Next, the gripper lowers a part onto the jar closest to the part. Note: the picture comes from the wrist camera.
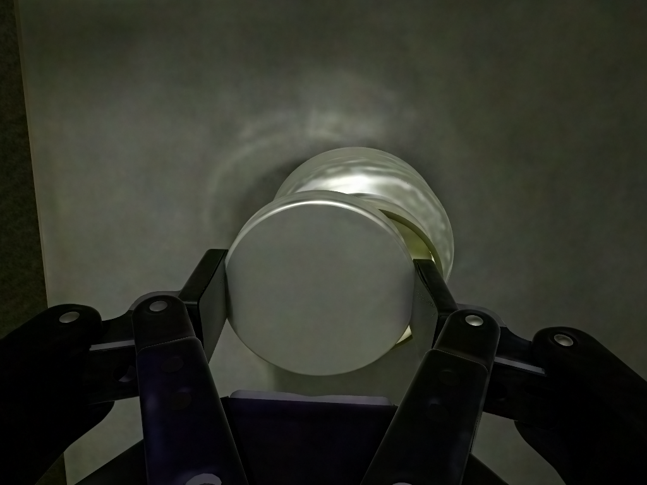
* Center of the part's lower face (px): [319, 278]
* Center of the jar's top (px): [359, 288]
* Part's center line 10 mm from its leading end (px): [318, 291]
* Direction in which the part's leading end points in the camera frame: [0.02, -0.36, 0.93]
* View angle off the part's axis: 26 deg
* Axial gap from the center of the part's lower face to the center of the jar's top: 0.09 cm
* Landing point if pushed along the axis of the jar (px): [319, 277]
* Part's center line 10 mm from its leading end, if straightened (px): [318, 292]

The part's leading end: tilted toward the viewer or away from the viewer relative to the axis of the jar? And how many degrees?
Away, 1 deg

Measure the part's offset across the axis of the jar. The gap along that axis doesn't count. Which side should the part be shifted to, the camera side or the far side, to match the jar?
The far side, 4.6 mm.

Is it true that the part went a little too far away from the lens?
No
